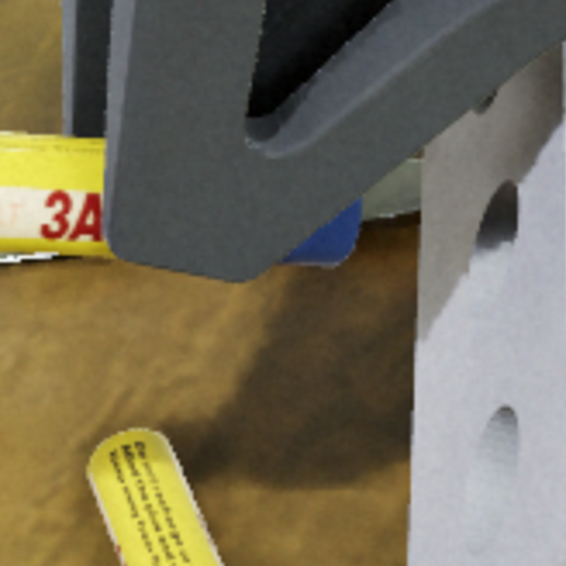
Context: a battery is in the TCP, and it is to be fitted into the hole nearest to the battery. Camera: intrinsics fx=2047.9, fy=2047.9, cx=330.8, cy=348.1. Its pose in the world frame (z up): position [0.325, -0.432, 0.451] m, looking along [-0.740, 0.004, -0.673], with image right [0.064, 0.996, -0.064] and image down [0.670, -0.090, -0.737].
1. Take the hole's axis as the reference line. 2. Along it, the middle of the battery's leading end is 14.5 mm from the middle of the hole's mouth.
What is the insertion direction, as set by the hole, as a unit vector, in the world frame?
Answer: [0.05, 0.93, -0.37]
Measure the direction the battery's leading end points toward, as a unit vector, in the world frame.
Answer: [-0.28, 0.88, -0.39]
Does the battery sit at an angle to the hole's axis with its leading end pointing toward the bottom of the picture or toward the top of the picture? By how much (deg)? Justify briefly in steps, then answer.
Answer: Leading end at [346, 212]
30 mm back along its center line: [39, 194]
If it were straight, that would be at [28, 133]
The difference has a component of 55.8 px toward the bottom of the picture
At about 11.41 px/mm, that's 55.8 / 11.41 = 4.9 mm
Its tail end leans asin(4.9 / 30) = 9° that way, so its leading end points toward the top of the picture
Answer: Up, 9°
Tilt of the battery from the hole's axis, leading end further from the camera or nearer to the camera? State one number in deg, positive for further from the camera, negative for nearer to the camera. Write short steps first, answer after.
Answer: If it were straight, the battery would be seen about 78° from end-on
It's seen about 62° from end-on
Its tail end leans 78 - 62 = 16° nearer to the camera, so its leading end points further from the camera
Answer: 16
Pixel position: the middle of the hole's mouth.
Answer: [492, 248]
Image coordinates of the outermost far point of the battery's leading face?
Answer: [321, 208]
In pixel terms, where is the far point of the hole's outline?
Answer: [474, 244]
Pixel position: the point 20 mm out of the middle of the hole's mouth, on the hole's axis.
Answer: [289, 198]
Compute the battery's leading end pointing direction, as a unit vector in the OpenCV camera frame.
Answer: [0.88, 0.02, 0.47]
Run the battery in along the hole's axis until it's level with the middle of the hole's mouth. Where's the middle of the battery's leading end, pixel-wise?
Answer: [492, 248]
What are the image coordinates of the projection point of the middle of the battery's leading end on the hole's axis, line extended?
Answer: [346, 212]
